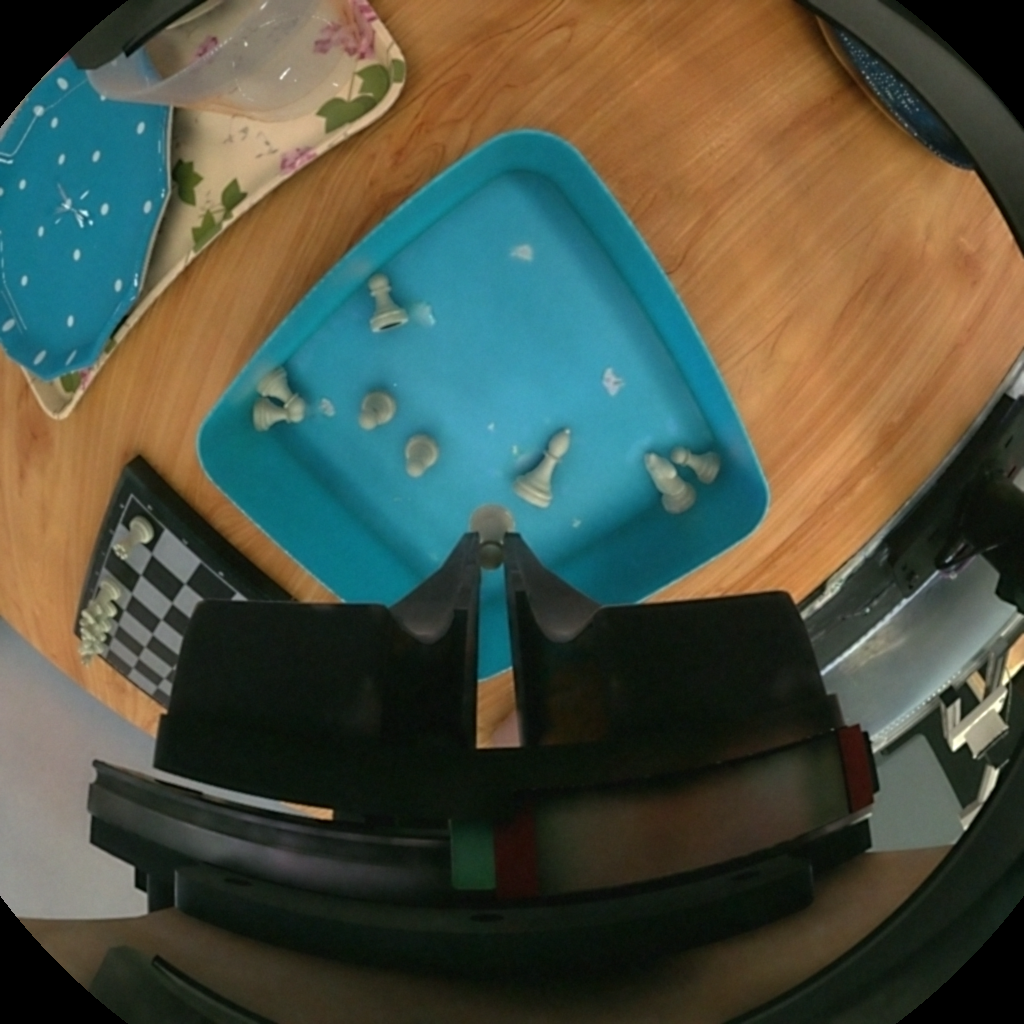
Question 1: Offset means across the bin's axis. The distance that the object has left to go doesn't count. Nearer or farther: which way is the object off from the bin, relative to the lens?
Farther
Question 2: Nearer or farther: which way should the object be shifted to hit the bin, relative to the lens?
Nearer
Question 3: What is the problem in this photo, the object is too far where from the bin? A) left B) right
B
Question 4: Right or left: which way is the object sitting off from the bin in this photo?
right
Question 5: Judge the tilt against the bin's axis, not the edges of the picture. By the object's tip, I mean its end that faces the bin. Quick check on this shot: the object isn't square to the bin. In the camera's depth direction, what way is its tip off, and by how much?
Toward the camera, 3.5°
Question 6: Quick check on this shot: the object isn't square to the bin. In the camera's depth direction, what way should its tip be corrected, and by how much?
Away from the camera, 3.5°
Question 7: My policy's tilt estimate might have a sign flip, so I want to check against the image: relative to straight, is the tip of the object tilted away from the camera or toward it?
The tip is tilted toward the camera.
